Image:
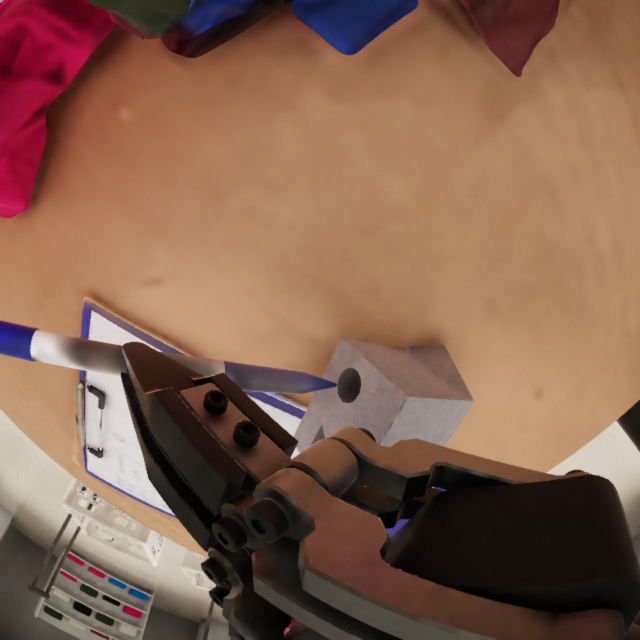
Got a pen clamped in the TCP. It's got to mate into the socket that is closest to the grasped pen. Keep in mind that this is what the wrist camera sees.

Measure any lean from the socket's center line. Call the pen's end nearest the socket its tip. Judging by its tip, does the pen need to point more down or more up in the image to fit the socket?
down
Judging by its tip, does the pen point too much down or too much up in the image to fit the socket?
up
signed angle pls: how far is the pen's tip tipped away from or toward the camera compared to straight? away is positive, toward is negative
-5°
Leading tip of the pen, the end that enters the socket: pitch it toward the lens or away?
Away
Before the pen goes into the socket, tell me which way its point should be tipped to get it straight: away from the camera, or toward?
Away
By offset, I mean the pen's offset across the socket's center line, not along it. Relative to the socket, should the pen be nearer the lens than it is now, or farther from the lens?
Nearer
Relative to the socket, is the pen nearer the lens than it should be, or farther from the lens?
Farther
